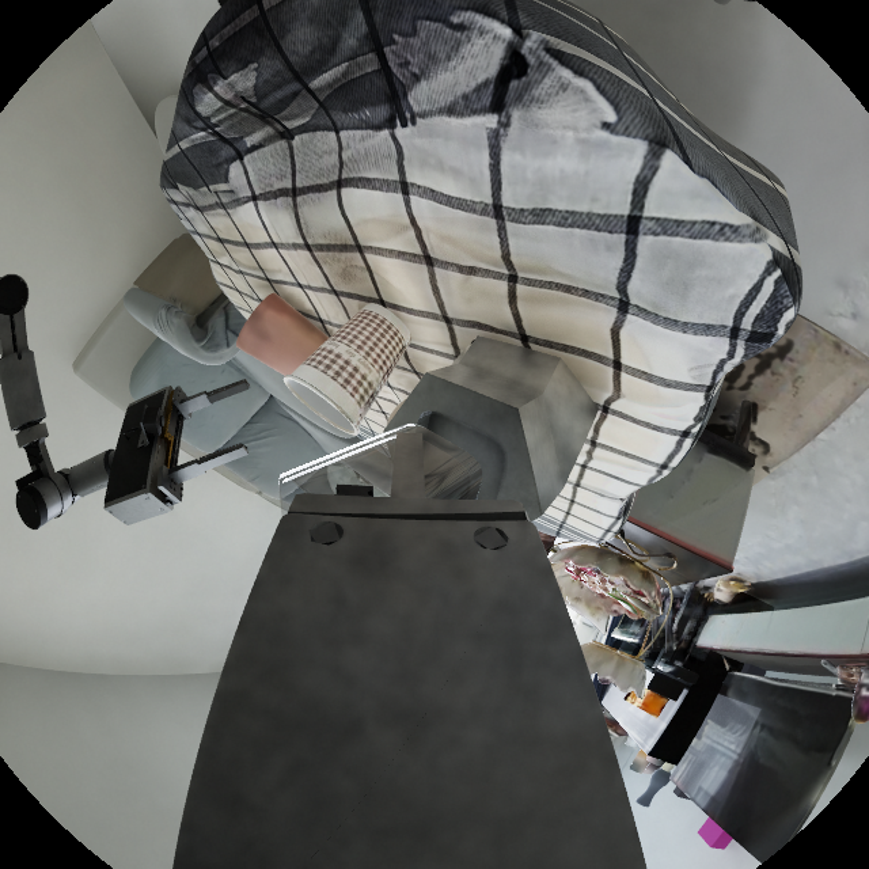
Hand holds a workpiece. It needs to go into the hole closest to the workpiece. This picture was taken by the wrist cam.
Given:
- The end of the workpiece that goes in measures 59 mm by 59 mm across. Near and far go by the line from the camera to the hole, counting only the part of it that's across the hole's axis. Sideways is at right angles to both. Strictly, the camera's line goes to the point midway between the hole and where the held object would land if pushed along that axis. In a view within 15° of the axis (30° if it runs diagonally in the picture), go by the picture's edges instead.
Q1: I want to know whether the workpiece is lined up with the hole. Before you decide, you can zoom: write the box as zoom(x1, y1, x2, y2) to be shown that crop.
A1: zoom(330, 410, 530, 610)
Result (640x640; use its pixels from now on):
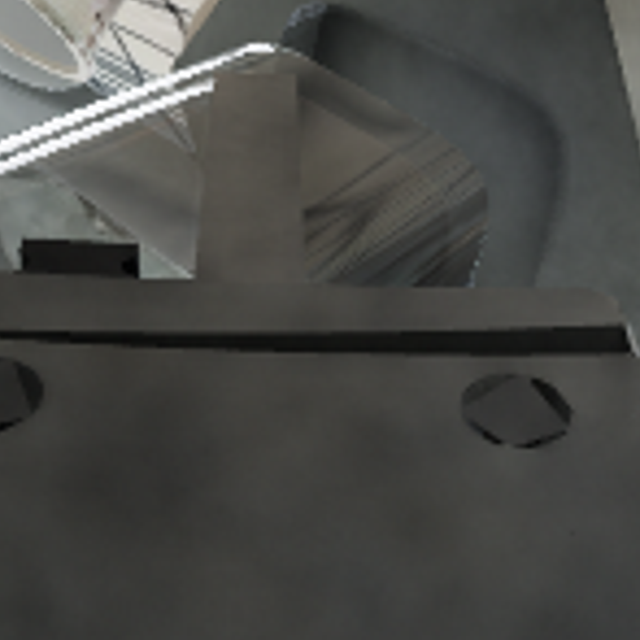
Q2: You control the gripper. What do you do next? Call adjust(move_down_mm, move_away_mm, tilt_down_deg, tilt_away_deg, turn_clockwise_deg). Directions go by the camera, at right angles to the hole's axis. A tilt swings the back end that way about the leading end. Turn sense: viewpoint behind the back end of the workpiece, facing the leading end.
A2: adjust(0.7, -0.3, 0, -1, -3)
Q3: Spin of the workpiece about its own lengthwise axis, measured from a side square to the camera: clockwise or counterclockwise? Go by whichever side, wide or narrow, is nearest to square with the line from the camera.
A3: Counterclockwise
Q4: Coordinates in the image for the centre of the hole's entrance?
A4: [396, 190]
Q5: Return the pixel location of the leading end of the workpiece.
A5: [343, 220]
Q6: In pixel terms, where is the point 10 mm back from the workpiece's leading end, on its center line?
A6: [307, 243]
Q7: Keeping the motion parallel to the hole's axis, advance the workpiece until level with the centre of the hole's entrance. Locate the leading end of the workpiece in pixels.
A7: [393, 188]
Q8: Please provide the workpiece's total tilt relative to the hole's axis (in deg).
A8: 1
